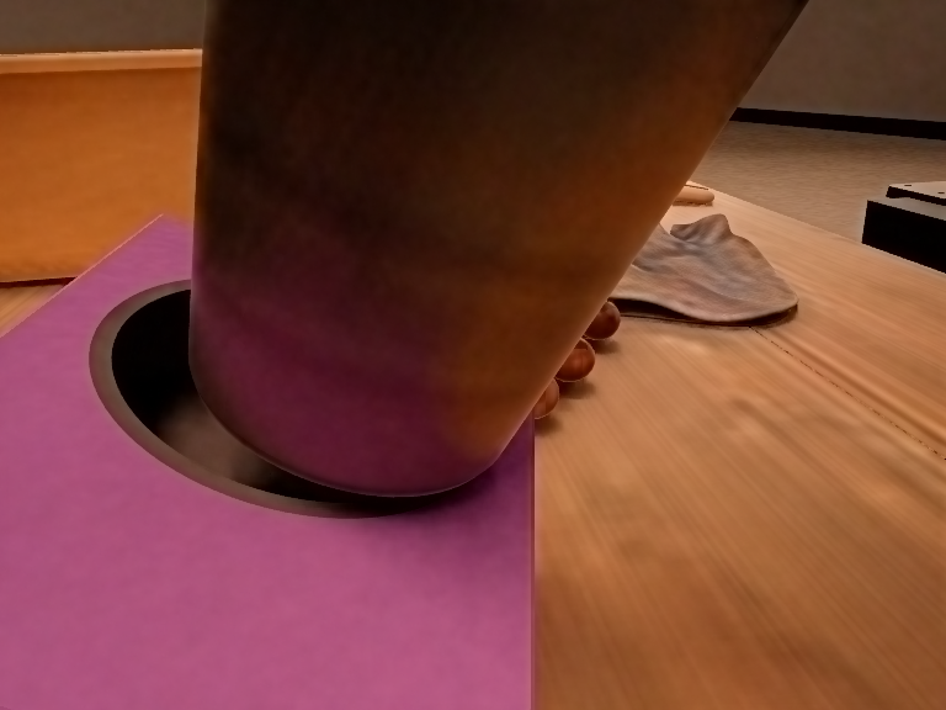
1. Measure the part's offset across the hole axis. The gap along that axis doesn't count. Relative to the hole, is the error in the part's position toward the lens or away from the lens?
Toward the lens
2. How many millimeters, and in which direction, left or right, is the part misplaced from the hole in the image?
8.4 mm, right
